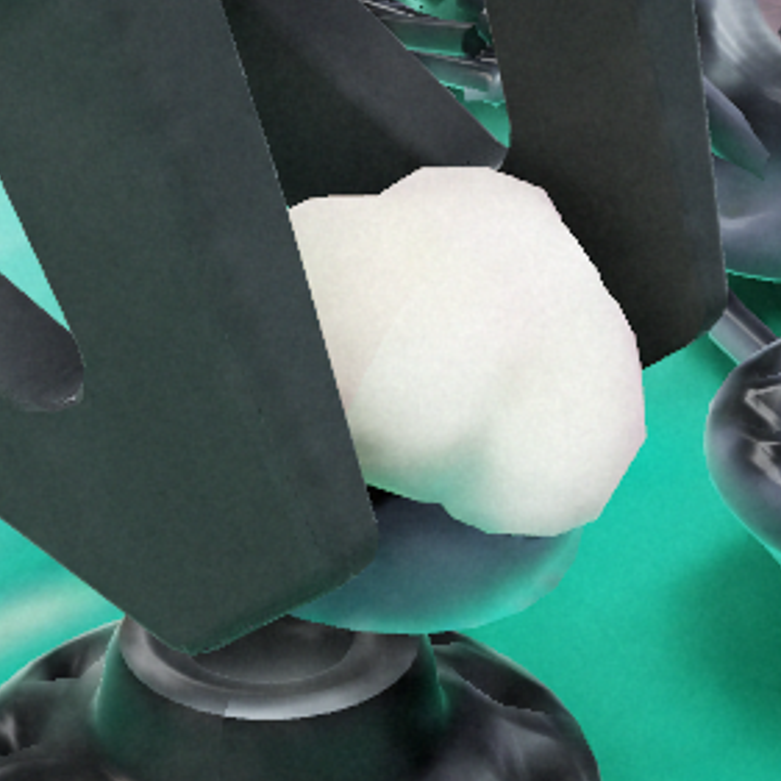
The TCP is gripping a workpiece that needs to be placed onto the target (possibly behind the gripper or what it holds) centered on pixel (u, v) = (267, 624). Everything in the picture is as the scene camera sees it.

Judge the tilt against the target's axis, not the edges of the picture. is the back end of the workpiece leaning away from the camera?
no
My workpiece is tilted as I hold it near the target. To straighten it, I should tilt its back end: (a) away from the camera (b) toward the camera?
a
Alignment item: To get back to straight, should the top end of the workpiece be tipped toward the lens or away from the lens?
The top end should be tipped 5.5° away from the lens.
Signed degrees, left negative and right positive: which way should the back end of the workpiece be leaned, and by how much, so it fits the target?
-9.0°
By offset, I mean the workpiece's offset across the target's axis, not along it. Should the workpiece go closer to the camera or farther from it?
Closer
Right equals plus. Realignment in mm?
-5.2 mm
